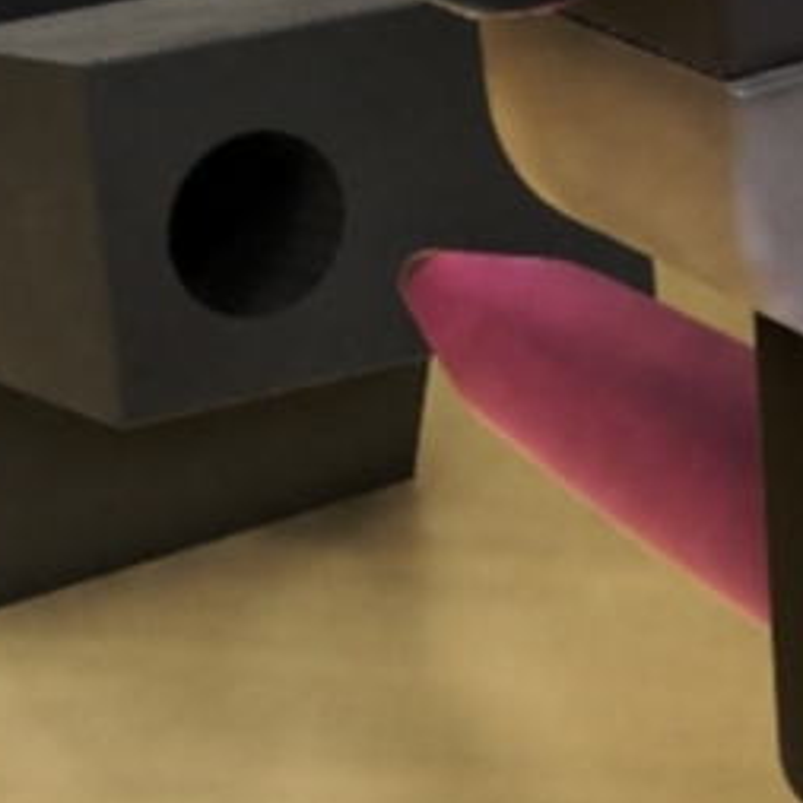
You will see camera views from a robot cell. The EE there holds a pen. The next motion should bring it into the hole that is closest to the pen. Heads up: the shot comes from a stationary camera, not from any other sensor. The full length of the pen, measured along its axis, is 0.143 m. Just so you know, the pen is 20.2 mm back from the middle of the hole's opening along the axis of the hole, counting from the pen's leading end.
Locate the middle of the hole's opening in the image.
[257, 225]
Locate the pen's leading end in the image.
[419, 273]
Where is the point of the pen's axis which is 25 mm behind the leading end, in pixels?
[651, 416]
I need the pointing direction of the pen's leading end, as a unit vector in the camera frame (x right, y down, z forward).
[-0.32, -0.41, 0.86]
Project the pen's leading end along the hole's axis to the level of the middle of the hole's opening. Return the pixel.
[252, 233]
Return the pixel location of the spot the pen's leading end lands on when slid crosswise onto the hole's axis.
[424, 263]
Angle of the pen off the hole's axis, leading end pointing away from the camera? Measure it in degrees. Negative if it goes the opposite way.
0
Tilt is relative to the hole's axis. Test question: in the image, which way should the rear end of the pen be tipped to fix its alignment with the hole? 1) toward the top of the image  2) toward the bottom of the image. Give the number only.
1
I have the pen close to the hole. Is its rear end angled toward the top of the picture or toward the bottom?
Bottom
